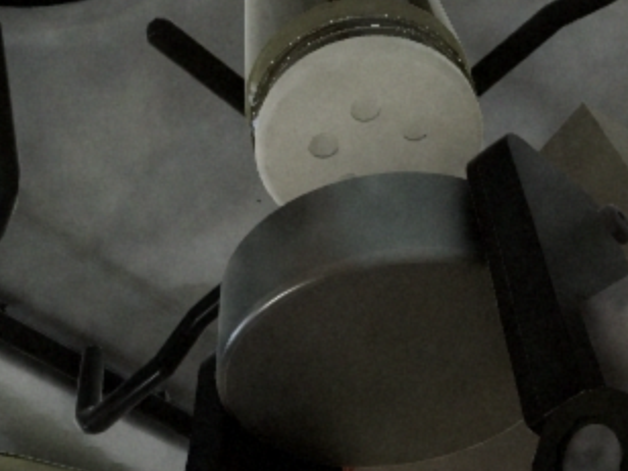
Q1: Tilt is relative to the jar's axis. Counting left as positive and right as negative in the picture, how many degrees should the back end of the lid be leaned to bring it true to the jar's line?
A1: -3.2°
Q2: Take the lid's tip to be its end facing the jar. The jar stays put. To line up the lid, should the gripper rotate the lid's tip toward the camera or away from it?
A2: Rotate the tip 7.6° away from the camera.
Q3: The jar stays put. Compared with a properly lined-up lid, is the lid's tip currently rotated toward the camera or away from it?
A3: The tip is rotated 7.6° toward the camera.
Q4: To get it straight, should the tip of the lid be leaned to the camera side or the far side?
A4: Lean it 7.6° to the far side.
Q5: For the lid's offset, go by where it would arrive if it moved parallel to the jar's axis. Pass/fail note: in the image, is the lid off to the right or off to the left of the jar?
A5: Off to the left
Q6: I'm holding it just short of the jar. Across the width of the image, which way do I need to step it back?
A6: To the right.
